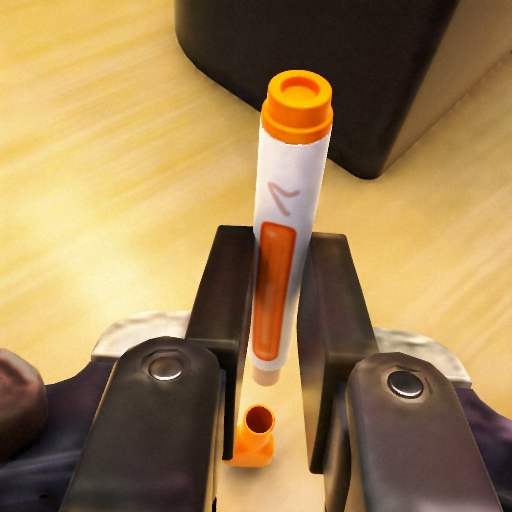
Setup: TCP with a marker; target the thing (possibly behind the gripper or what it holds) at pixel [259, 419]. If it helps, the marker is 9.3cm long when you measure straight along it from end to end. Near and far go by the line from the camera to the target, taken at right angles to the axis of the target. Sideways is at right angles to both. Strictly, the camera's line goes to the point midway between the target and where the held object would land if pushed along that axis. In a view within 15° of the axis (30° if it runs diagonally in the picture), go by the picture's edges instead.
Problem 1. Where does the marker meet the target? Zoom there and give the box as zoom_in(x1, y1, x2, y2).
zoom_in(170, 300, 330, 460)
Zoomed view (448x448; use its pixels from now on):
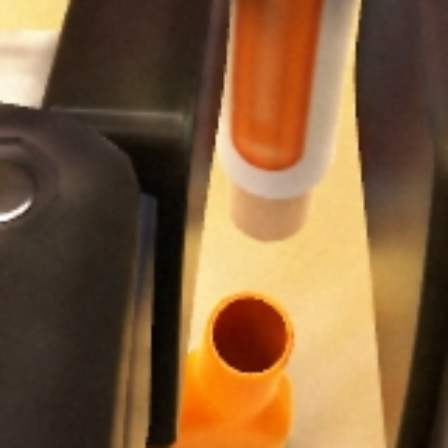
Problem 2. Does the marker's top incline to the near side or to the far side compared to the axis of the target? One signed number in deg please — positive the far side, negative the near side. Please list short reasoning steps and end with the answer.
Leading end at (264, 236)
30 mm back along its center line: (285, 78)
If it were straight, that would be at (312, 102)
The difference has a component of 13.0 px to the far side
At about 11.14 px/mm, that's 13.0 / 11.14 = 1.2 mm
Its top leans asin(1.2 / 30) = 2° that way, so its leading end points to the near side
Answer: 2
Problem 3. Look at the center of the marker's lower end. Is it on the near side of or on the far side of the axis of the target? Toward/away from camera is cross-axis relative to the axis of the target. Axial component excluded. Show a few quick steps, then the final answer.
Leading end at (264, 236), target at (250, 335)
Gap along the axis ≈ 35.3 mm
Pushed straight in, it lands at (226, 345)
Its miss has a component of 18.4 px to the near side
Scale that way ≈ 8.53 px/mm
Offset = 18.4 / 8.53 = 2.2 mm
Answer: Near side
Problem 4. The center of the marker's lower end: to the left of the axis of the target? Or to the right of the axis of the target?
Left
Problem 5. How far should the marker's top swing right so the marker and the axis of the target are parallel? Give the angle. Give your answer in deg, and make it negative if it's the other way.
5
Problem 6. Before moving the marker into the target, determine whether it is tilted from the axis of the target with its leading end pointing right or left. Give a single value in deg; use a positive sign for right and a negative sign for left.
5
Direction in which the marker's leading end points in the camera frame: [-0.04, 0.61, 0.79]
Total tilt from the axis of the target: 6°
